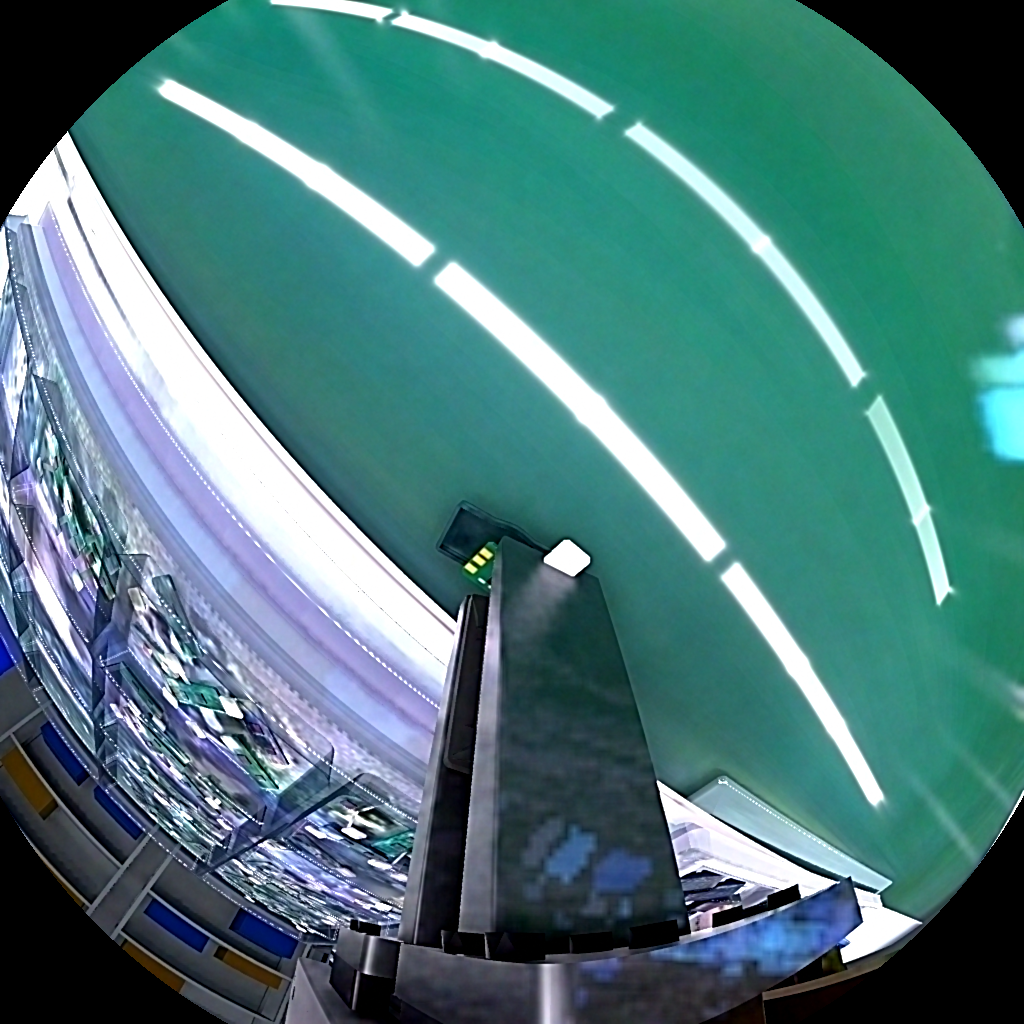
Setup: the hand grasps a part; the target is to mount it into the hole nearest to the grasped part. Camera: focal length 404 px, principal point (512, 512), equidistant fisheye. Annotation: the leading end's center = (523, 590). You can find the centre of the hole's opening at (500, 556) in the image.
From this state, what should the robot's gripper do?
Swing the part's tail end 14 degrees towards the camera, pivoting on its leading end. Move the part 7 mm left and 2 mm towards the camera. Then guide it straight in.
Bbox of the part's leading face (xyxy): [460, 539, 582, 633]
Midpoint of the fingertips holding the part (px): (528, 595)
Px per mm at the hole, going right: 3.8
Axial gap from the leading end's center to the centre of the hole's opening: 14 mm
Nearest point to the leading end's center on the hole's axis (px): (494, 575)
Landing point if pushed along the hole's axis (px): (525, 569)
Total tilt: 14 degrees
